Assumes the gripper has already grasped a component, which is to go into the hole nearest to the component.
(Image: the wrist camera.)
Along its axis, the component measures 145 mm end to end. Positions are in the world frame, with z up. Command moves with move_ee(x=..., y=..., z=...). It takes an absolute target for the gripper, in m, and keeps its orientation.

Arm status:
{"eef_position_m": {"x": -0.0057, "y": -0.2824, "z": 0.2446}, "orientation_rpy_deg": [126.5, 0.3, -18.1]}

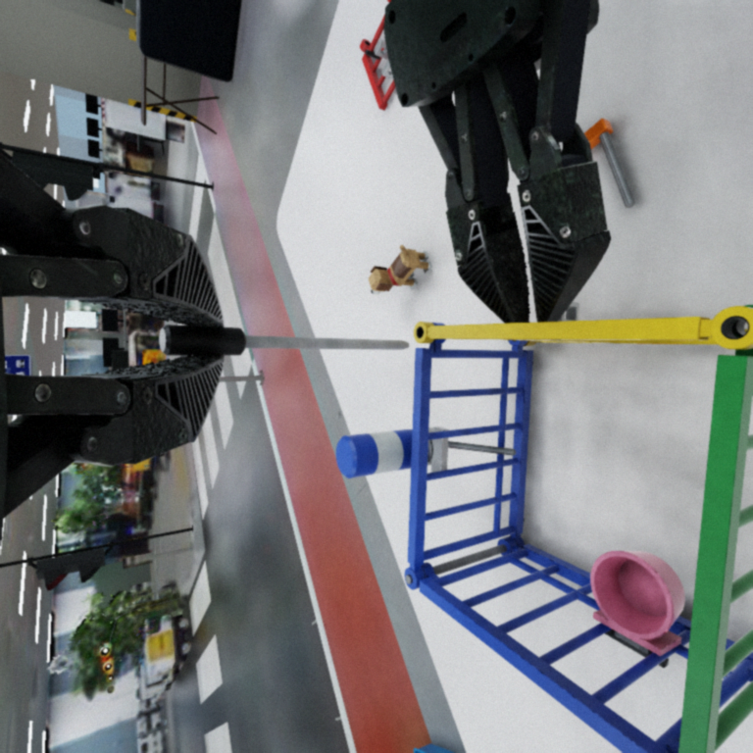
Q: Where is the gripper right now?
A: {"x": -0.0057, "y": -0.2824, "z": 0.2446}
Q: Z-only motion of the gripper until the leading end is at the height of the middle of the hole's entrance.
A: move_ee(x=-0.0057, y=-0.2824, z=0.2361)
